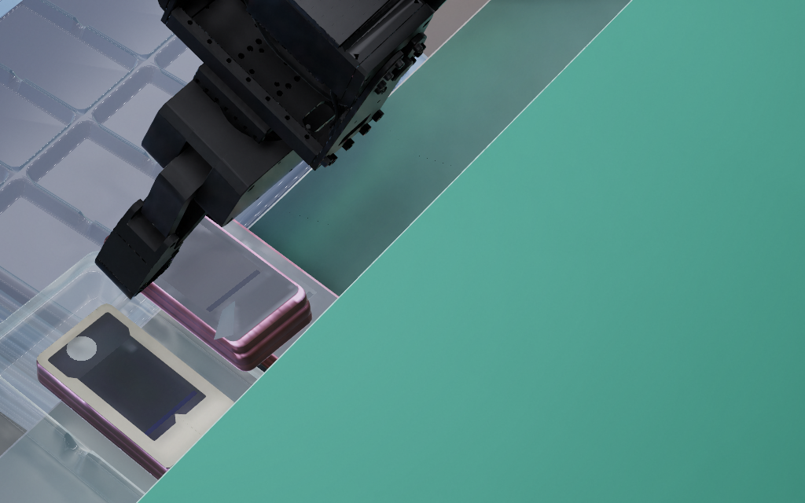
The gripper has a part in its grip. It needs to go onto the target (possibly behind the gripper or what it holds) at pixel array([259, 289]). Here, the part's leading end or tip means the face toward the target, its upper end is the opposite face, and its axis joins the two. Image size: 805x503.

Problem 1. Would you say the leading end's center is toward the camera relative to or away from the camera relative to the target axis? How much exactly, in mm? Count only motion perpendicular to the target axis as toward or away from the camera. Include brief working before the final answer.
Leading end at (207, 290), target at (259, 289)
Gap along the axis ≈ 2.5 mm
Pushed straight on, it lands at (207, 293)
Its miss has a component of 4.9 px toward the camera
Scale that way ≈ 1.52 px/mm
Offset = 4.9 / 1.52 = 3.2 mm
Answer: Toward, 3.2 mm

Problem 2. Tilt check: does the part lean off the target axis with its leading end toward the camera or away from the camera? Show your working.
Leading end at (207, 290)
10 mm back along its center line: (207, 278)
If it were straight, that would be at (207, 278)
The difference has a component of 0.6 px away from the camera
At about 1.53 px/mm, that's 0.6 / 1.53 = 0.4 mm
Its upper end leans asin(0.4 / 10) = 2° that way, so its leading end points toward the camera
Answer: Toward

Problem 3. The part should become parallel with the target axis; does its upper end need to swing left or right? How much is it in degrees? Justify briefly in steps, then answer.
Leading end at (207, 290)
10 mm back along its center line: (207, 278)
If it were straight, that would be at (207, 278)
The difference has a component of 0.3 px left
At about 1.94 px/mm, that's 0.3 / 1.94 = 0.2 mm
Its upper end leans asin(0.2 / 10) = 1° that way, so its leading end points right
Answer: Right, 1 deg

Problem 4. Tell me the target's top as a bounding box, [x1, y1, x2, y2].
[154, 208, 364, 375]

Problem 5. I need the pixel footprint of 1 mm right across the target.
1.9

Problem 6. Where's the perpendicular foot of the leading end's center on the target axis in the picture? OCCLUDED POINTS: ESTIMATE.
(259, 286)
